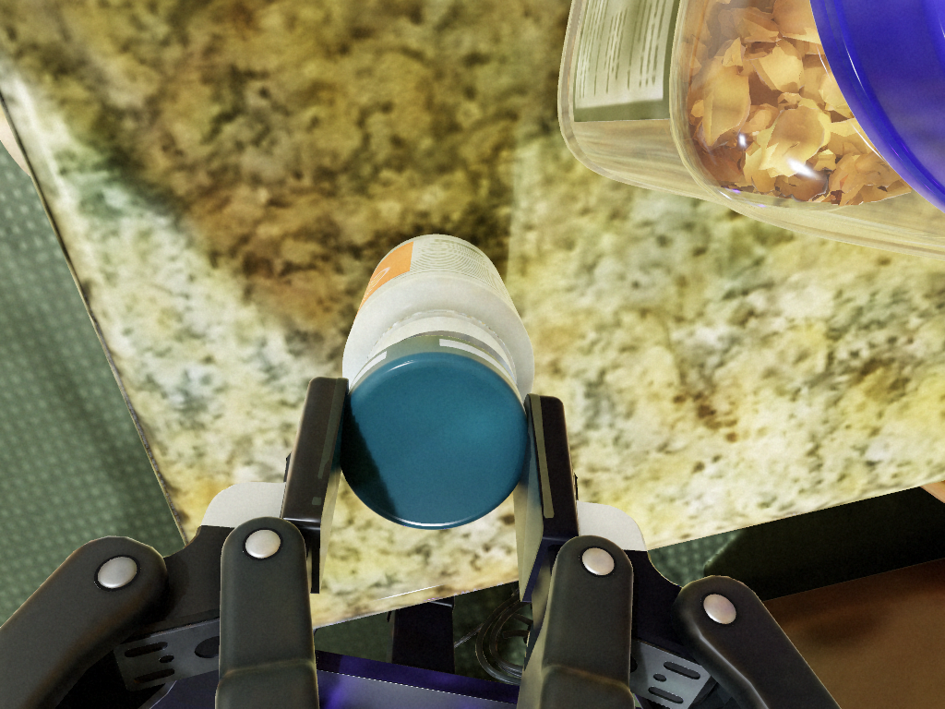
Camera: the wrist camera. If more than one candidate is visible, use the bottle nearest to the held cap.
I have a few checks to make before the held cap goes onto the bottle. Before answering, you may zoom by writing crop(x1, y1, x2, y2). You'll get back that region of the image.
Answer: crop(310, 260, 620, 570)
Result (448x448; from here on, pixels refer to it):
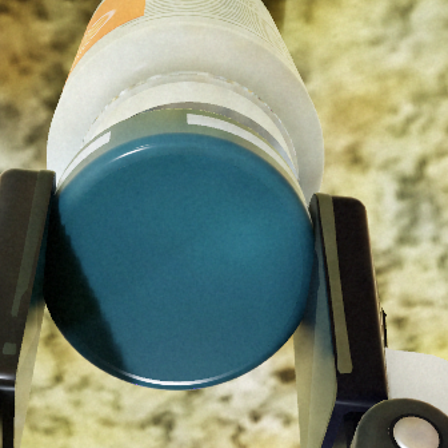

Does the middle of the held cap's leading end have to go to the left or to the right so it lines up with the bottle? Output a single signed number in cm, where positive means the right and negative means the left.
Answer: 0.17

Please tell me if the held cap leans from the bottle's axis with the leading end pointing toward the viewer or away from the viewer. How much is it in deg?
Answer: 0°

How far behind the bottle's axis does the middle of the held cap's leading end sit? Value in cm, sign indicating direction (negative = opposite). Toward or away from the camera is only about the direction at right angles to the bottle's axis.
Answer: -0.05

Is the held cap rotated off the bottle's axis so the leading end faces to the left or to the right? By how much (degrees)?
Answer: 0°

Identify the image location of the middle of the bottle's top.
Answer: (188, 212)

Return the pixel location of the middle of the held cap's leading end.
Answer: (178, 231)

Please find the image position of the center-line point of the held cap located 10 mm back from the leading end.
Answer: (179, 260)

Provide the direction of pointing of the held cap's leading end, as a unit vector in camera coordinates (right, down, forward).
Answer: [-0.06, -0.31, 0.95]

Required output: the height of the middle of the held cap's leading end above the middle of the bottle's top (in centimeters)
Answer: 0.87 cm
